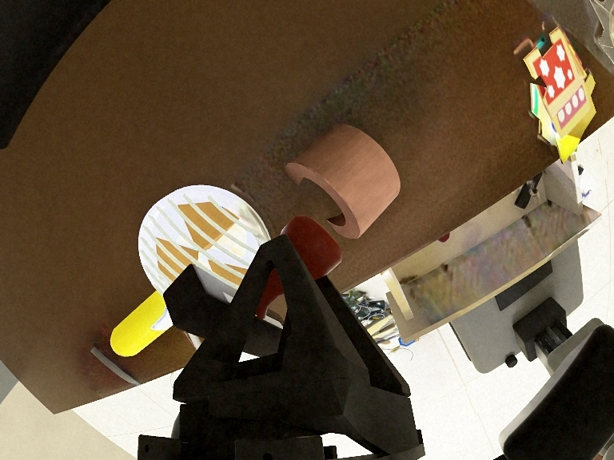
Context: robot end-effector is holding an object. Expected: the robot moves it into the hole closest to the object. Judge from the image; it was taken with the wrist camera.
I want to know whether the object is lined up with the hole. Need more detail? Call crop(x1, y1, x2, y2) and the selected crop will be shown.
crop(220, 120, 430, 330)
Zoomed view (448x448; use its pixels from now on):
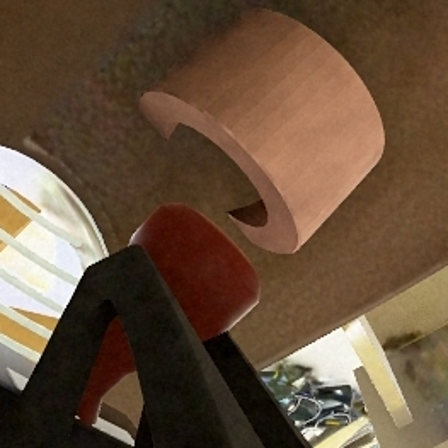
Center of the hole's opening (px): [215, 176]
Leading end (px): [224, 238]
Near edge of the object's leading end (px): [230, 235]
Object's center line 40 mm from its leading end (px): [102, 361]
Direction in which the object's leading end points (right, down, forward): [0.70, -0.71, 0.06]
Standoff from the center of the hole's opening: 11.4 mm
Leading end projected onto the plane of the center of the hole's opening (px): [256, 205]

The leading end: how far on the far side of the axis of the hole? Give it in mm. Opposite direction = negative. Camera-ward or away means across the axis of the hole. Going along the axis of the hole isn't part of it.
-7.1

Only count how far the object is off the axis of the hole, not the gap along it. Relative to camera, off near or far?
Near

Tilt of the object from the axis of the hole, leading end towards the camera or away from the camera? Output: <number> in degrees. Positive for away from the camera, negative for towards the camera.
-9

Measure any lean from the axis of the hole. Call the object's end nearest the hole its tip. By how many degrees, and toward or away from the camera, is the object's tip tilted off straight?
9 degrees, toward the camera.

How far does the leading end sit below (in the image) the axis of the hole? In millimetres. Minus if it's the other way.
12.1

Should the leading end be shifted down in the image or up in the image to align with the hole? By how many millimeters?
Up, 12.1 mm
